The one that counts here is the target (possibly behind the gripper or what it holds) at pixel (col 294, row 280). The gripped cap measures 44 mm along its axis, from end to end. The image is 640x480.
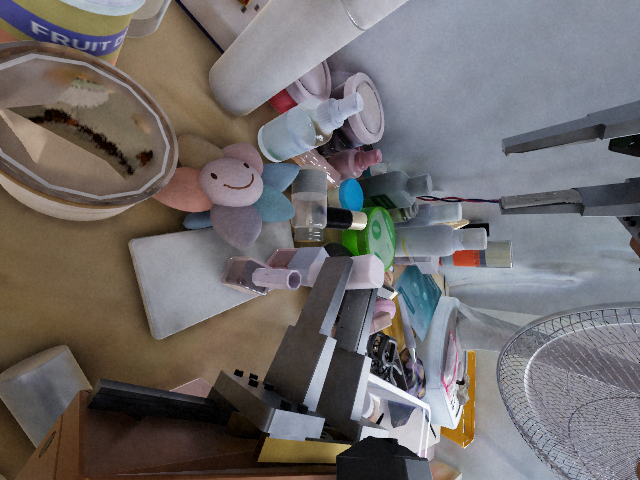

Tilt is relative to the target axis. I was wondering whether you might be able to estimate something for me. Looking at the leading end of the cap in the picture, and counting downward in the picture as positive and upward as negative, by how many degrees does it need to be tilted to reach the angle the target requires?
-7°
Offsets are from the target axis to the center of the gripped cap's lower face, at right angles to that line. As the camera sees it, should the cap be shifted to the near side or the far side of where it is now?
the near side
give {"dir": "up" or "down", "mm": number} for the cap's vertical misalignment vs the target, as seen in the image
{"dir": "up", "mm": 3.4}
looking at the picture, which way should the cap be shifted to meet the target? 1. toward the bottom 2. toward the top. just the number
1
